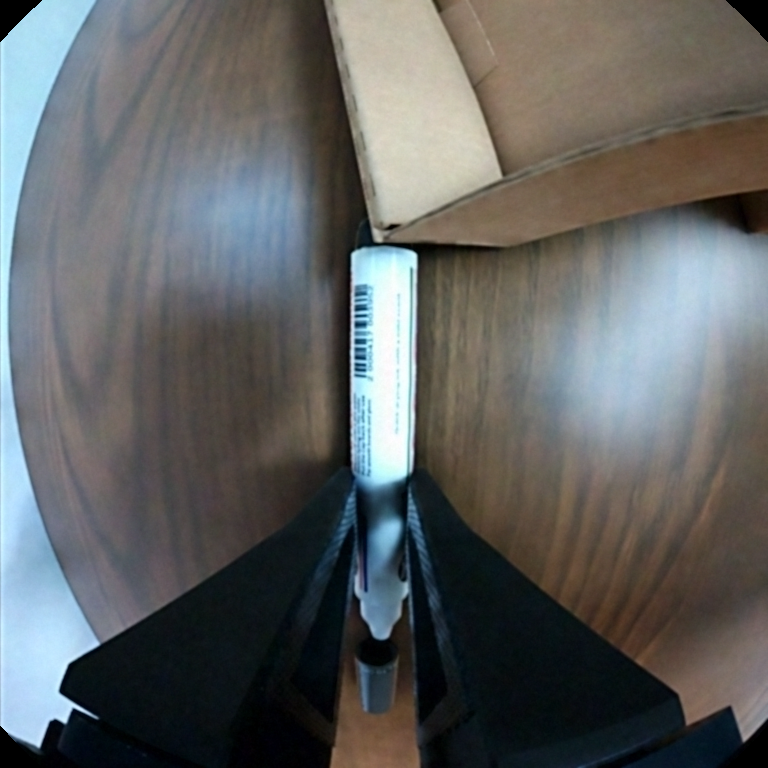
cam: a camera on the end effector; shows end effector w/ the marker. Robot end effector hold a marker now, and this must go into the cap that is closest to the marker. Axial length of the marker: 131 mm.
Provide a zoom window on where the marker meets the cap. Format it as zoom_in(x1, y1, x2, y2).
zoom_in(310, 590, 430, 710)
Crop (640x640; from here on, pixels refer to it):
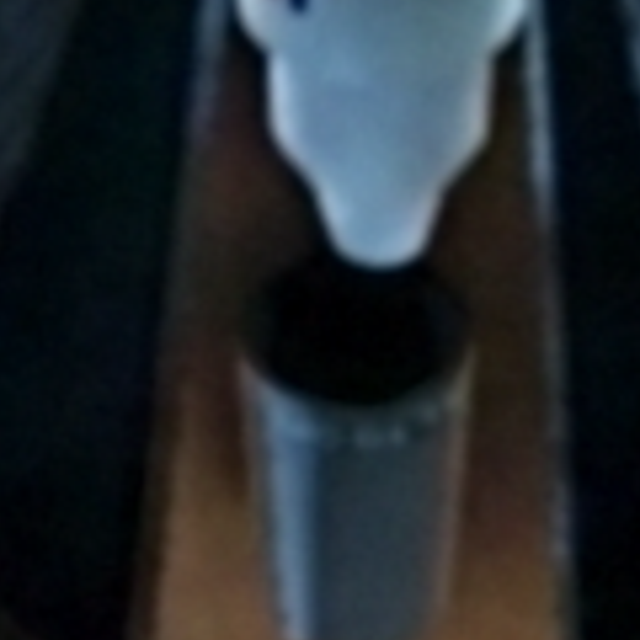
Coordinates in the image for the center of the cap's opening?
(355, 325)
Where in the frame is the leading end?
(378, 295)
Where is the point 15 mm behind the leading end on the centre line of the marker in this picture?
(380, 145)
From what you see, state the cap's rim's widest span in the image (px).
205
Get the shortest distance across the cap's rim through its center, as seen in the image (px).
144
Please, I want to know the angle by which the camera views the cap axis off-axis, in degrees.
39
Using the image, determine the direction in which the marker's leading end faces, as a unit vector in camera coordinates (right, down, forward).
[-0.01, 0.99, 0.13]
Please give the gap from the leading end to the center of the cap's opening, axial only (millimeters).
4.0
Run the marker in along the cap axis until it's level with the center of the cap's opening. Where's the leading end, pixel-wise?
(378, 330)
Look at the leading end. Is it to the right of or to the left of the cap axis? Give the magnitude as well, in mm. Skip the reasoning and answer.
1.5 mm right
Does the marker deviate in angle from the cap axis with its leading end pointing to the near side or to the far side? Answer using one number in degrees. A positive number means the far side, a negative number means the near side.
-1
